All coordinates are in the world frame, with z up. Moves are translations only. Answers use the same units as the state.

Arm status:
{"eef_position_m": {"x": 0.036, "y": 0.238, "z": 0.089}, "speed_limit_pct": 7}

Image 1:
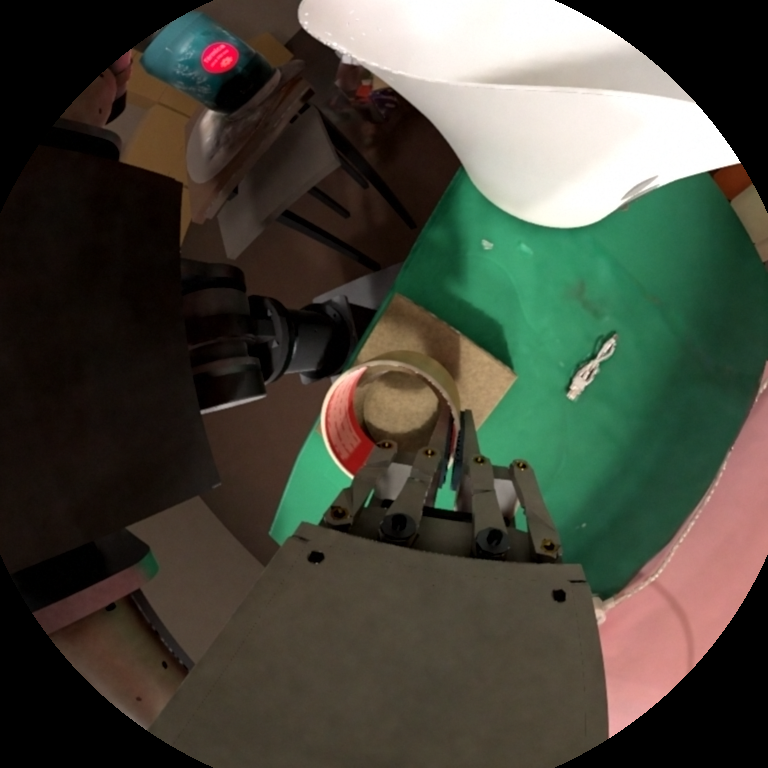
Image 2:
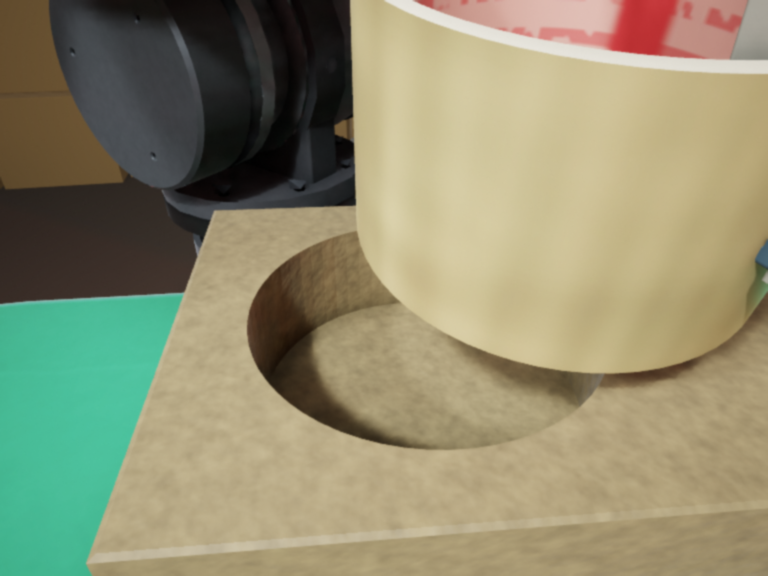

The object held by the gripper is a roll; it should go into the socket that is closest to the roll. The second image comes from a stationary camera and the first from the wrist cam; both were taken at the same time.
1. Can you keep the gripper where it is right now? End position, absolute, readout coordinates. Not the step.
{"x": 0.036, "y": 0.238, "z": 0.089}

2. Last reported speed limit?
7%
